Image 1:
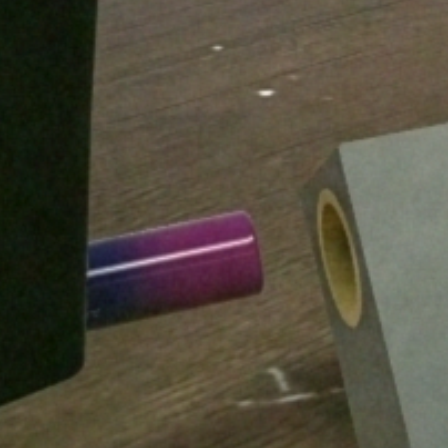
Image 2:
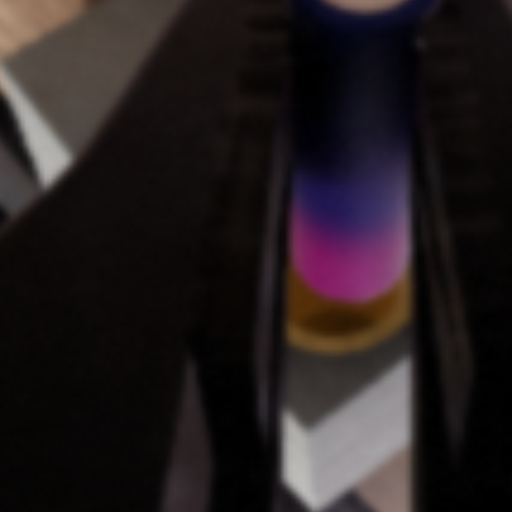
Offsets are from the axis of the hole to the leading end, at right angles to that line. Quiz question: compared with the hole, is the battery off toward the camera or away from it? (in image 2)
Toward it
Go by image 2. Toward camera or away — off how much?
2.3 mm toward the camera.
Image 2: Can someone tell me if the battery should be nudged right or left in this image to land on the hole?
It should be nudged left.
